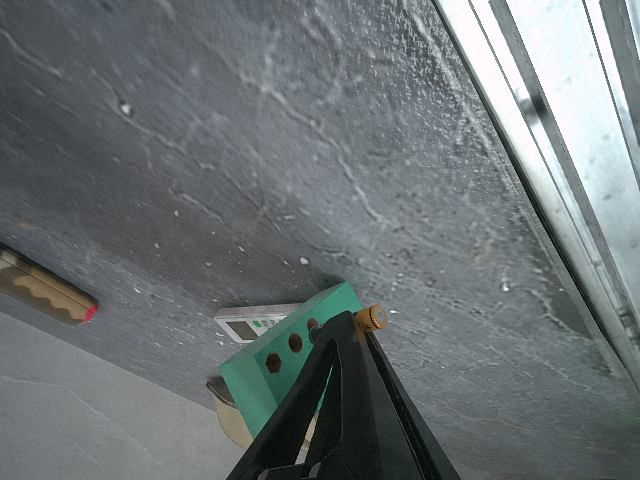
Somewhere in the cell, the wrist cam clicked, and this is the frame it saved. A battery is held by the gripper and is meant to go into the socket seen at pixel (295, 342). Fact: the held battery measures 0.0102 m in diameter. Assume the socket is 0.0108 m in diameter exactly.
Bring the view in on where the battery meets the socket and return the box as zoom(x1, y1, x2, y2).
zoom(250, 300, 350, 400)
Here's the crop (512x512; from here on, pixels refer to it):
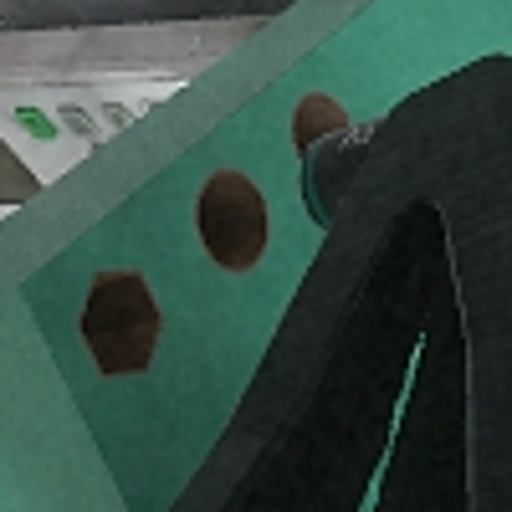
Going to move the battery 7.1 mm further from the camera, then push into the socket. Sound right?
Not yet. Swing the battery's tail end 5° further from the camera, pivoting on its leading end. Then make that move, and push it straight in.
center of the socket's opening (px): (233, 219)
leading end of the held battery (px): (332, 187)
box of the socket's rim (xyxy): [198, 172, 266, 269]
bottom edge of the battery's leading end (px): (345, 237)
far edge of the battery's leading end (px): (365, 177)
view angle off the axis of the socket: 44°
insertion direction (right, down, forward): [-0.72, 0.42, 0.55]
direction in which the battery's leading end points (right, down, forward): [-0.67, 0.43, 0.61]
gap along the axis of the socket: 22.8 mm
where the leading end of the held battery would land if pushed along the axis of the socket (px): (188, 230)
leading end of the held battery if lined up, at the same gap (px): (375, 177)
